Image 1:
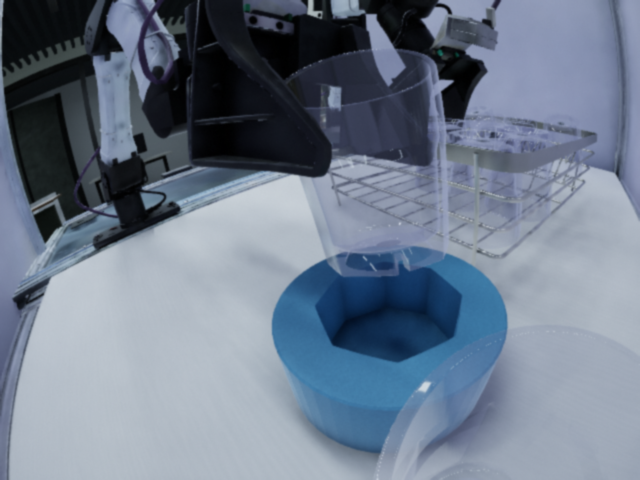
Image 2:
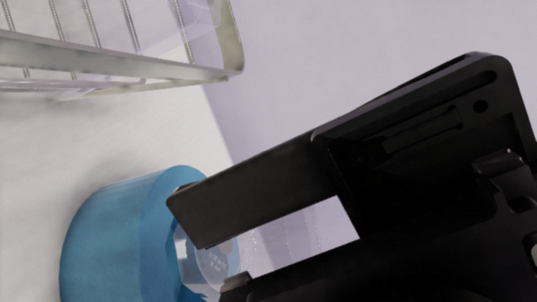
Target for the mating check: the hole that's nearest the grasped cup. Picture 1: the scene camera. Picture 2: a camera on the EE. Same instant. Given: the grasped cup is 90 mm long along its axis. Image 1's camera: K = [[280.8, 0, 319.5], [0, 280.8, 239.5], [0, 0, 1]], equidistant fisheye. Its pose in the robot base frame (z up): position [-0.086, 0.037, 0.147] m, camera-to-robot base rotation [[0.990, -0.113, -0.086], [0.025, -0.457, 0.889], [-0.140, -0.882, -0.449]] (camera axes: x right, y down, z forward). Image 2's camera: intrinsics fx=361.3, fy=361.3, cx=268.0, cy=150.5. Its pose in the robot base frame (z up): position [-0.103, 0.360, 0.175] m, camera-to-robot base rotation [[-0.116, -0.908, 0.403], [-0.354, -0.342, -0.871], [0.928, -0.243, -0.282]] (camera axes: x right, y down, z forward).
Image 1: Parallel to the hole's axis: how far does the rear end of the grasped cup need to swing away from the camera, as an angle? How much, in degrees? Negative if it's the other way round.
-14
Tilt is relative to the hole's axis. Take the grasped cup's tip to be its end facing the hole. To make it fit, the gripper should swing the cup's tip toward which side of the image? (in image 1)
Left
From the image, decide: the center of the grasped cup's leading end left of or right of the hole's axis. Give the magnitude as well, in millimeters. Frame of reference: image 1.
left, 0.4 mm
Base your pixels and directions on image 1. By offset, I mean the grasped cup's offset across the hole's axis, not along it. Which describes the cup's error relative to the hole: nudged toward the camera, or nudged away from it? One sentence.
It's nudged away from the camera.
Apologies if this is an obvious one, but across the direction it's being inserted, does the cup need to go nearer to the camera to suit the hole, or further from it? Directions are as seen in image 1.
nearer
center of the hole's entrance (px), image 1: (389, 302)
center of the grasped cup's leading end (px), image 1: (388, 254)
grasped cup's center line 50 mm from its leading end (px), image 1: (372, 158)
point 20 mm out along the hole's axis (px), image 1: (389, 270)
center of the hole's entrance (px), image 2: (201, 257)
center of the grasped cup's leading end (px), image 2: (215, 245)
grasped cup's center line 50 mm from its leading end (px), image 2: (285, 234)
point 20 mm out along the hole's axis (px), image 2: (228, 252)
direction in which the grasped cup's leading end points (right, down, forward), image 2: [-0.81, 0.26, 0.52]
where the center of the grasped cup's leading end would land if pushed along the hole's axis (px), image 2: (187, 250)
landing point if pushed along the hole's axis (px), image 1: (389, 283)
